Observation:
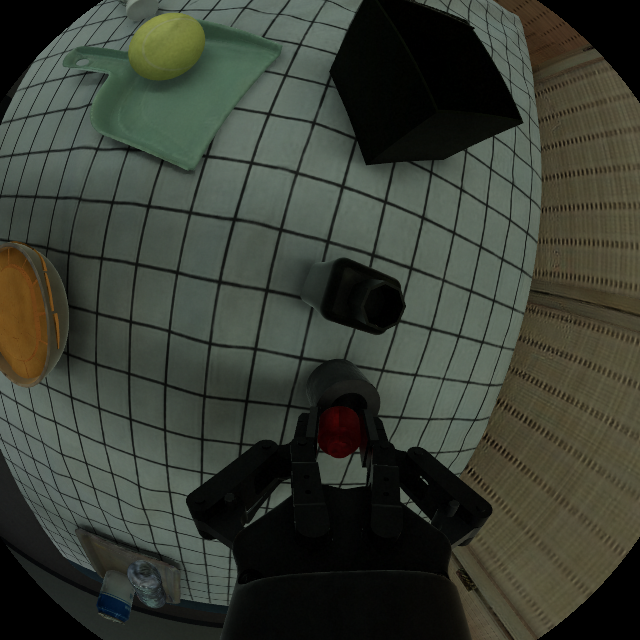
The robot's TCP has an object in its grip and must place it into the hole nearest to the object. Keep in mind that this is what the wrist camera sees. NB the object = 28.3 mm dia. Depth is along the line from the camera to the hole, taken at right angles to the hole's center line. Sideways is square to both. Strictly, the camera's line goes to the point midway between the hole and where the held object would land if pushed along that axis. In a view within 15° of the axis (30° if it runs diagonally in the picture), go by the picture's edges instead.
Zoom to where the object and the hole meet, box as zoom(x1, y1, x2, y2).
zoom(280, 370, 380, 470)
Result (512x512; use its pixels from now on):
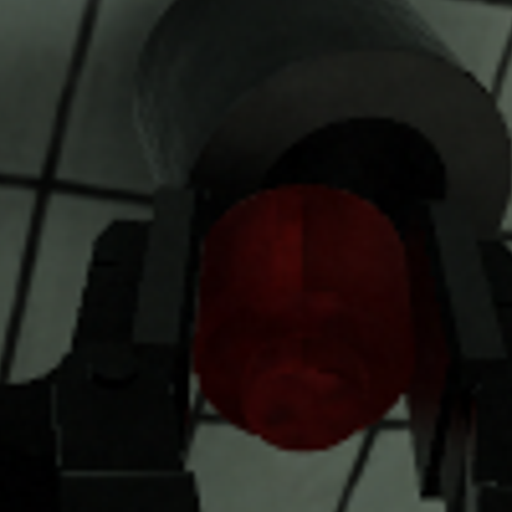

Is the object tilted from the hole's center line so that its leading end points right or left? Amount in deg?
right, 14 degrees

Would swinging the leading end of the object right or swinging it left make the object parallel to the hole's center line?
left
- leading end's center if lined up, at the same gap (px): (372, 241)
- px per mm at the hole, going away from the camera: 5.5
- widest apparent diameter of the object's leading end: 206 px
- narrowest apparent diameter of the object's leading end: 160 px
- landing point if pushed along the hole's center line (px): (284, 229)
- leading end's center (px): (301, 266)
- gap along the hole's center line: 10 mm
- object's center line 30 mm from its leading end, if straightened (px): (366, 399)
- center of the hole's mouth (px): (351, 206)
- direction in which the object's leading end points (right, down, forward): [0.04, -0.26, 0.96]
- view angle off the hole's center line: 36 degrees
